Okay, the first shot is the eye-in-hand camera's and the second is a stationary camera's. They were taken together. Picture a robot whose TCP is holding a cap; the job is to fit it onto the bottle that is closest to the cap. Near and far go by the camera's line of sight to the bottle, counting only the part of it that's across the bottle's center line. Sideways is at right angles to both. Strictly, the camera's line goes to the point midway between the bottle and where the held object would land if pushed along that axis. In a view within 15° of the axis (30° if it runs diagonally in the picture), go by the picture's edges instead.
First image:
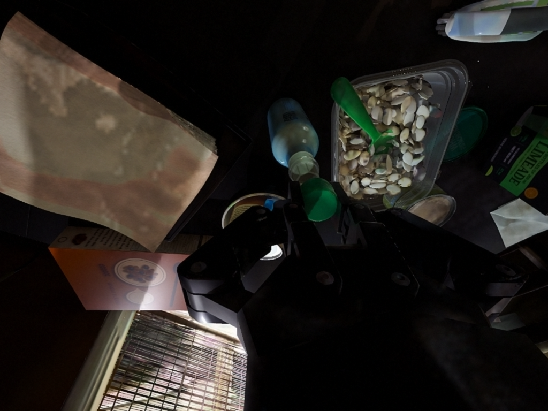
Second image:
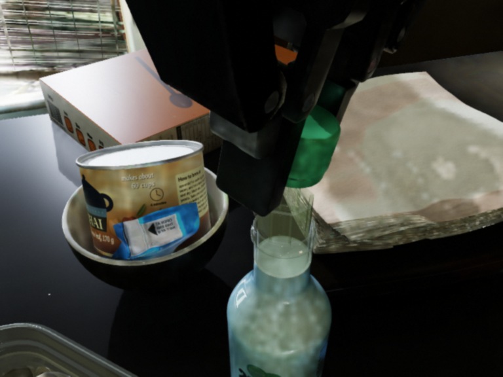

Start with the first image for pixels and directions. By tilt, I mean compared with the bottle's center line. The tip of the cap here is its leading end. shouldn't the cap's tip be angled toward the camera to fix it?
yes
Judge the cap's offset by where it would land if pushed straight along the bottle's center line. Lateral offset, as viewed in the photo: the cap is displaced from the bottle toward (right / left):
Right
